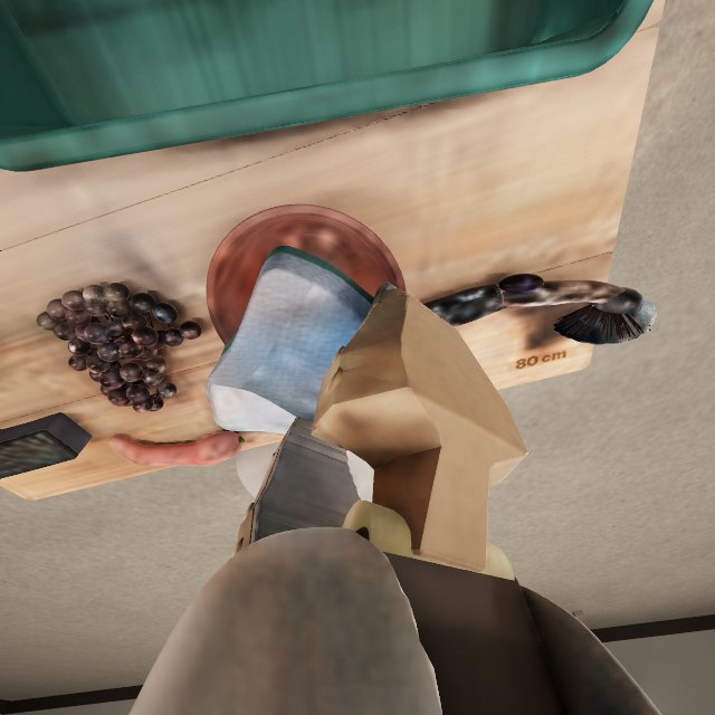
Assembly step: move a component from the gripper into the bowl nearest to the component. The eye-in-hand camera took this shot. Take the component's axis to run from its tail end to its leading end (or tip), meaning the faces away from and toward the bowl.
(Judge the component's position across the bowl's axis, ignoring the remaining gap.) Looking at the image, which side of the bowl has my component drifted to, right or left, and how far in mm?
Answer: Right, 28 mm

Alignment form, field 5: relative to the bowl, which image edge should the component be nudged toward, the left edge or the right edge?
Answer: Left edge

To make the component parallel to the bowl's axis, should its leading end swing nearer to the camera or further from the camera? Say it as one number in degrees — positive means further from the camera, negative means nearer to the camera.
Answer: 1.0

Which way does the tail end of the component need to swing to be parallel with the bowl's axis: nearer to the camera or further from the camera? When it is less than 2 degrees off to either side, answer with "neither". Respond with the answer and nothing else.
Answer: neither

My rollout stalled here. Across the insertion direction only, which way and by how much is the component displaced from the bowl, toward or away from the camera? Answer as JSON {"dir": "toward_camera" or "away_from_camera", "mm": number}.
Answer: {"dir": "toward_camera", "mm": 19}

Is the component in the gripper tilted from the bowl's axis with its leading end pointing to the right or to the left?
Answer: left

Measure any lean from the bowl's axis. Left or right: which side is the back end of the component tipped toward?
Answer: Right

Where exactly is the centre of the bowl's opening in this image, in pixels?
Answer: (309, 315)

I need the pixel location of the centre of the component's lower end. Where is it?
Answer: (352, 348)

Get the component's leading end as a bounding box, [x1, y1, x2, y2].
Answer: [223, 232, 472, 419]

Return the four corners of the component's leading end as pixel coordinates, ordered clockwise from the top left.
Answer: (279, 232), (472, 347), (397, 419), (223, 348)

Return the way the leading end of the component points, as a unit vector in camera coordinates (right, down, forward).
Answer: [-0.08, -0.61, 0.79]

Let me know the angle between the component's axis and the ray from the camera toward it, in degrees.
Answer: 36.0 degrees

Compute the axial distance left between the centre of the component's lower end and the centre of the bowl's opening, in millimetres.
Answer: 69 mm

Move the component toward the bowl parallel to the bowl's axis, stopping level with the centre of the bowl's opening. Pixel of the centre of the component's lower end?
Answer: (348, 293)
